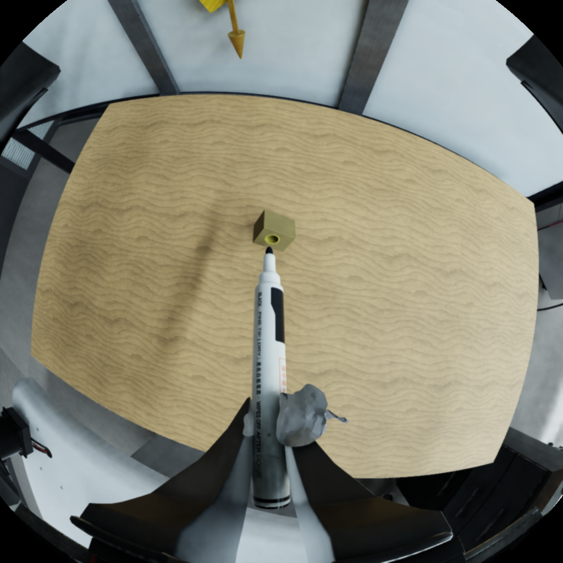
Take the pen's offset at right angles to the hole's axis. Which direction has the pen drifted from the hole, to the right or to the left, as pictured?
It has drifted to the left.
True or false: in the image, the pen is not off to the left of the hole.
False
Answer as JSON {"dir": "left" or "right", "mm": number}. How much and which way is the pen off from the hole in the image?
{"dir": "left", "mm": 2}
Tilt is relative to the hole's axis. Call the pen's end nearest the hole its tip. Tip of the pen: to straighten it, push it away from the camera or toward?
Toward
